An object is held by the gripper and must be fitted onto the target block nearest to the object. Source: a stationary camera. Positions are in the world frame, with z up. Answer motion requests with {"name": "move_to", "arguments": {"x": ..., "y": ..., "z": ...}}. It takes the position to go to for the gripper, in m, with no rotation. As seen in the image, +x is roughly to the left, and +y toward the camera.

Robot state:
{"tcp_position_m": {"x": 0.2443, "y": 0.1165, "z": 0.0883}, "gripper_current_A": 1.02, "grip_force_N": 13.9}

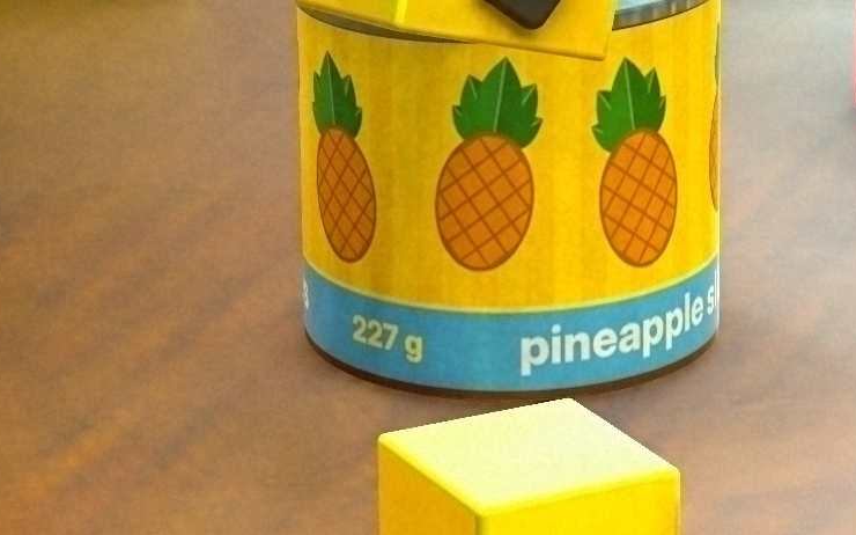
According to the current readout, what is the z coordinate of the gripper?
0.0883 m
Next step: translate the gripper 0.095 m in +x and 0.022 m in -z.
{"name": "move_to", "arguments": {"x": 0.3393, "y": 0.1165, "z": 0.0663}}
